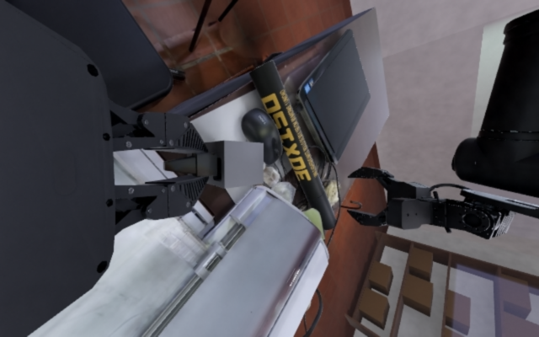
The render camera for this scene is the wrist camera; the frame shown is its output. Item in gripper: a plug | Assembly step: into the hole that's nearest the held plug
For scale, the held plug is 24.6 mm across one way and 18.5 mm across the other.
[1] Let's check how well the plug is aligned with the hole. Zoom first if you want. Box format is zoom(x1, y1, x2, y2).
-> zoom(140, 130, 240, 230)
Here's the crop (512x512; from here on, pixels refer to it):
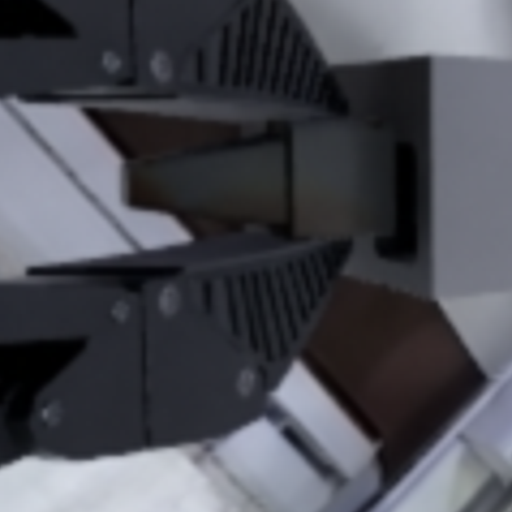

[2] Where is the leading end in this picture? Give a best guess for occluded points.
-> (378, 175)

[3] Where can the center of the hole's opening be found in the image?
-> (394, 202)

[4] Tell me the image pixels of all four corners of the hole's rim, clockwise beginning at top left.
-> (372, 141), (415, 143), (417, 267), (374, 256)

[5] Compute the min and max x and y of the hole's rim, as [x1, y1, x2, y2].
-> [372, 141, 417, 267]

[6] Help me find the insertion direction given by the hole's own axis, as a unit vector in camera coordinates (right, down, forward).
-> [0.73, -0.04, 0.68]

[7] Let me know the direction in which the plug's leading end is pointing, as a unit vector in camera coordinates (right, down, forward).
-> [0.78, -0.05, 0.63]

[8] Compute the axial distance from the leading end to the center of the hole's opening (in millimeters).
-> 1.7

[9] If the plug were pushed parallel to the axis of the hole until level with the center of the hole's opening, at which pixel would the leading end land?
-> (385, 175)

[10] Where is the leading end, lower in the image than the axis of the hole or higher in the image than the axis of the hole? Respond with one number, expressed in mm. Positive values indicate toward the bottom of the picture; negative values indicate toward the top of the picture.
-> -6.0

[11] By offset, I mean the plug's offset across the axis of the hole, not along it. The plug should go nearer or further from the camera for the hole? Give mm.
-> Nearer, 3.6 mm.

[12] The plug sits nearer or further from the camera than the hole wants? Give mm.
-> Further, 3.6 mm.

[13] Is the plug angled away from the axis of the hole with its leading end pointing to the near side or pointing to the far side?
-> Near side

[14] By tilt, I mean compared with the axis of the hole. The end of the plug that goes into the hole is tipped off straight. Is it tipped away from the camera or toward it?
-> toward

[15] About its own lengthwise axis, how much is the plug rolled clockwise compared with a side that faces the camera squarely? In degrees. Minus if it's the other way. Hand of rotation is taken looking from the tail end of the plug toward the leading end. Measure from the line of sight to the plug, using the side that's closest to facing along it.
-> +5
